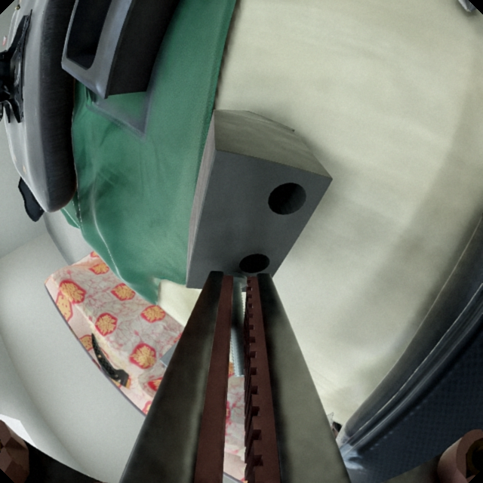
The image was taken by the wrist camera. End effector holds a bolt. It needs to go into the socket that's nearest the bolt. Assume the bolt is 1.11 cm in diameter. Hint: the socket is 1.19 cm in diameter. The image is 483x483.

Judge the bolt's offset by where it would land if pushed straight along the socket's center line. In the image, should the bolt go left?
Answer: No

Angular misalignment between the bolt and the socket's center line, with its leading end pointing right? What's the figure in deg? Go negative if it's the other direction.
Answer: 1

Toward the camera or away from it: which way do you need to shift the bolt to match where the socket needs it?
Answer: Toward

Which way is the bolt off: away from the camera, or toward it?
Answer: away

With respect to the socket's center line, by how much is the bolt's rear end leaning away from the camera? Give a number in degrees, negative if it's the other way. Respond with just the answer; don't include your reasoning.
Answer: 7

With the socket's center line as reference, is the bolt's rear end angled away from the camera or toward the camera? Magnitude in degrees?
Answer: 7° away

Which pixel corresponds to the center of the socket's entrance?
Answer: (254, 263)

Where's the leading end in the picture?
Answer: (232, 276)

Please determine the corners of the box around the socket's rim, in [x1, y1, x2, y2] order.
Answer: [239, 253, 269, 273]

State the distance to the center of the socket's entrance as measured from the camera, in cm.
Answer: 8.8 cm

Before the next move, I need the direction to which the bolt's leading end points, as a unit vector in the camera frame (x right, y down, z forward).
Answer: [-0.11, -0.80, 0.59]

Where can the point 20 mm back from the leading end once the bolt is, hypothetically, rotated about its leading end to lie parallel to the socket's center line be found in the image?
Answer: (237, 324)

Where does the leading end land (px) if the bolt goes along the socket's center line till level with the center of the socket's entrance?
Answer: (231, 269)
